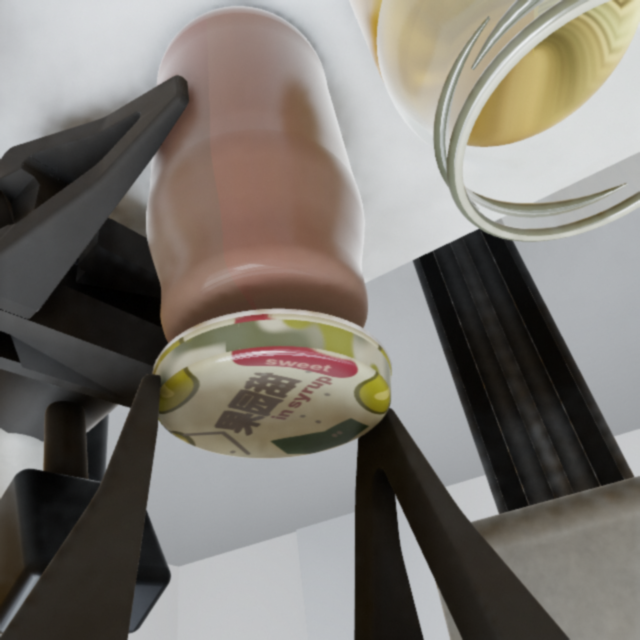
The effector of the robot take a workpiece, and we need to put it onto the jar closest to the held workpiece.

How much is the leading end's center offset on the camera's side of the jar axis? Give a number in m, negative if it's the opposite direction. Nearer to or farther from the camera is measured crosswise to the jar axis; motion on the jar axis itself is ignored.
-0.0057

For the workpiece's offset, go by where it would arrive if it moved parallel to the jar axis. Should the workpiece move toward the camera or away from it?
toward

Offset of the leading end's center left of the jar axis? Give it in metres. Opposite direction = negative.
-0.0002

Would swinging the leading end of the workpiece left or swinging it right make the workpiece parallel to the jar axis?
Left

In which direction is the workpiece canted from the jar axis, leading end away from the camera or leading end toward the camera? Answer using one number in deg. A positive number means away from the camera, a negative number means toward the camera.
-1

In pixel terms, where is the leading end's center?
(274, 379)

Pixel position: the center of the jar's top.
(268, 332)

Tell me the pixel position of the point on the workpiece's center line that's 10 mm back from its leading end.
(275, 415)

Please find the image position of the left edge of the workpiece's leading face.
(155, 385)

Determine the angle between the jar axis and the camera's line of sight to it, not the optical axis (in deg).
54 degrees

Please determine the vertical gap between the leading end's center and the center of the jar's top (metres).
0.0103 m

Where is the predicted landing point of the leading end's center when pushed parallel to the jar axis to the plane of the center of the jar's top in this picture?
(271, 345)

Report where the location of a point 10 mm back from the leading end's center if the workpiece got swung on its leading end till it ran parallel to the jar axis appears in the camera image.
(278, 414)
